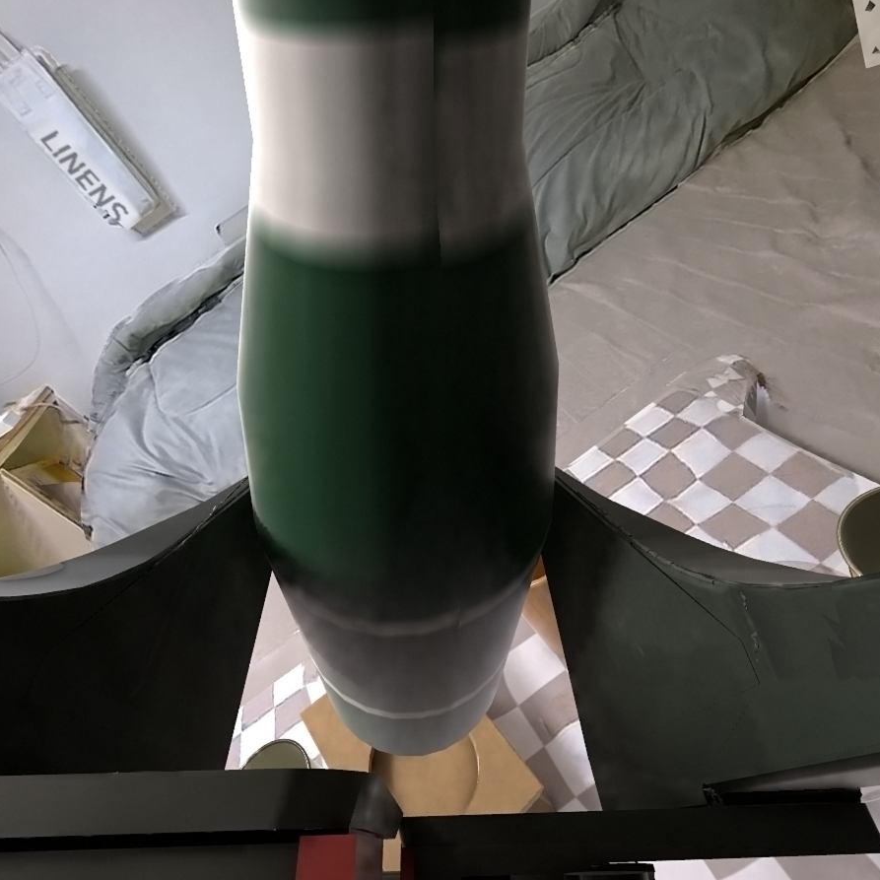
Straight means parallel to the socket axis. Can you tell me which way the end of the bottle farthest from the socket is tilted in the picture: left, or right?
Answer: Right
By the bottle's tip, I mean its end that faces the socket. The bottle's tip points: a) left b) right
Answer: a
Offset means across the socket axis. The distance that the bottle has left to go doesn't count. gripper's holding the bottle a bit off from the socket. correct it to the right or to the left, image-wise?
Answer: to the left
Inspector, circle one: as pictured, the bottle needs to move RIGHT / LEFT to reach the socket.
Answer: Left
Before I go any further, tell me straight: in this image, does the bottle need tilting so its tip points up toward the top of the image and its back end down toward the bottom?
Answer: No
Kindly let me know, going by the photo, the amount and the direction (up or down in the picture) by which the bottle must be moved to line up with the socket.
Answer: Up, 4.3 mm
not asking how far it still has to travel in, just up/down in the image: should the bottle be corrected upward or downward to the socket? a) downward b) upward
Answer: b
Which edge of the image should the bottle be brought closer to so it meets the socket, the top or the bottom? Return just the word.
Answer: top
